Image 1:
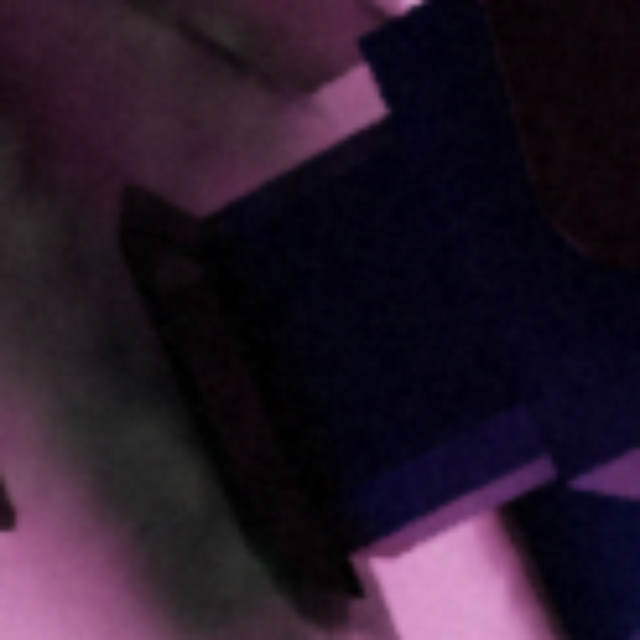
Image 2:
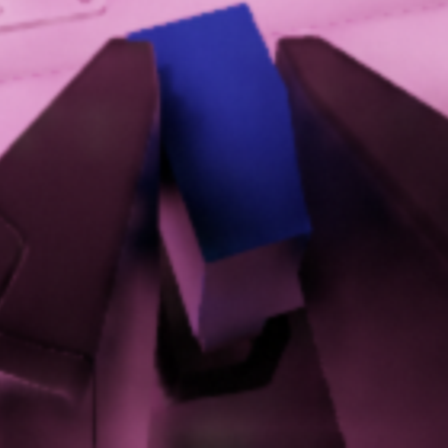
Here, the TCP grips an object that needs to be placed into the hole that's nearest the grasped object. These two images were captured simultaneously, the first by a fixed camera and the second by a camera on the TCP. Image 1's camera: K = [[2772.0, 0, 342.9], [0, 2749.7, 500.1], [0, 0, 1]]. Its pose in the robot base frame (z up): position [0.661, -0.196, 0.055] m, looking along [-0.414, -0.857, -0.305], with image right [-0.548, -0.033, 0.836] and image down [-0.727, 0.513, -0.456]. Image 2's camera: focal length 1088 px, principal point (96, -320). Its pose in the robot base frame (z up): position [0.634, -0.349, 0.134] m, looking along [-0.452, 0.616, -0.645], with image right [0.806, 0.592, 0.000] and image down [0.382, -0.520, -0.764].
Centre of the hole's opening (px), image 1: (249, 412)
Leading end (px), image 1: (286, 390)
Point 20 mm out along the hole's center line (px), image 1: (636, 195)
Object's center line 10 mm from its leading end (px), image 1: (480, 286)
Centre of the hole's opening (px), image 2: (204, 267)
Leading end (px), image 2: (211, 254)
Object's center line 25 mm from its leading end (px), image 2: (226, 129)
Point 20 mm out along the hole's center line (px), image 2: (218, 175)
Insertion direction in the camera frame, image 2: [0.00, 0.76, 0.65]
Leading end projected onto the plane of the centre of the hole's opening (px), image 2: (210, 263)
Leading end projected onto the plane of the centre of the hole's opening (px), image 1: (244, 413)
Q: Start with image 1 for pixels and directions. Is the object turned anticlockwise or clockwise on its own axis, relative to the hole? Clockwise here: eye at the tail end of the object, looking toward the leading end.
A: Anticlockwise
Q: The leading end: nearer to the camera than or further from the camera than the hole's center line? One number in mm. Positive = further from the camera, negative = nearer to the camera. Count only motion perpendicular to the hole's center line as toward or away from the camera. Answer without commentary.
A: -0.7
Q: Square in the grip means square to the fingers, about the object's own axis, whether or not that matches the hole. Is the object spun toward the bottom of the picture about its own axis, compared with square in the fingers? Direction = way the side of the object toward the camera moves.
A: Yes
